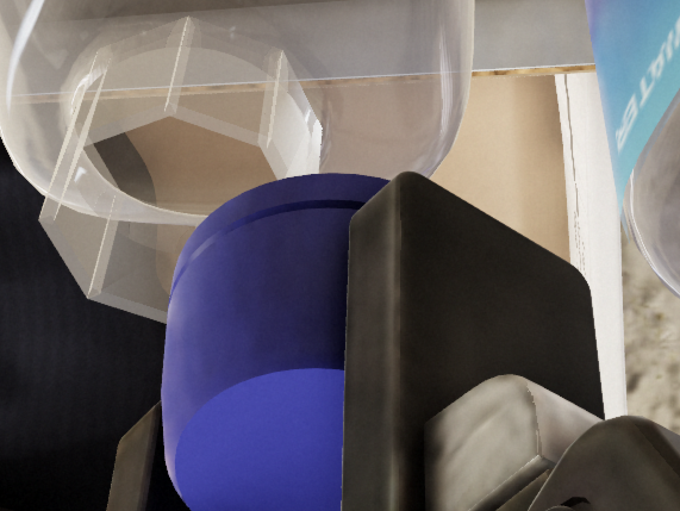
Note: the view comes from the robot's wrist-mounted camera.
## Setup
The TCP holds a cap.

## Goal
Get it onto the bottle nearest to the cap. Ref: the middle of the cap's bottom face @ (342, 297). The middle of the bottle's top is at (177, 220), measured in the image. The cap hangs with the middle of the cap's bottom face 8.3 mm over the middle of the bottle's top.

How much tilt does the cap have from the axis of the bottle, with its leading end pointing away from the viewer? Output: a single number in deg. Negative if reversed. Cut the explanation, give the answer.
-7

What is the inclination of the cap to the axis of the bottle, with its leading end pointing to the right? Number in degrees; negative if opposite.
1

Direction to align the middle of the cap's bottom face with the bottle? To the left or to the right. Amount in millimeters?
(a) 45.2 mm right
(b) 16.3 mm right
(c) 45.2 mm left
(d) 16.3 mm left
d

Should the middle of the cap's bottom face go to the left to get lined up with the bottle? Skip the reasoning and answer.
Yes

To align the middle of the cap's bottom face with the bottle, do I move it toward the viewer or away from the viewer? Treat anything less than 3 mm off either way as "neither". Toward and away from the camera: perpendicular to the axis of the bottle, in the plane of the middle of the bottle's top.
neither

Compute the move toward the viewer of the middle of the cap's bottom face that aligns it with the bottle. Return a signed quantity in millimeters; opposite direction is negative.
0.8
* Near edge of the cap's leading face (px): (363, 167)
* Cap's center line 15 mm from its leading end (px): (330, 416)
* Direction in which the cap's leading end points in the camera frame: [0.00, -0.59, 0.81]
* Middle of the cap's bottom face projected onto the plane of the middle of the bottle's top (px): (345, 245)
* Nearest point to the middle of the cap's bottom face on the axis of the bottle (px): (167, 270)
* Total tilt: 7°
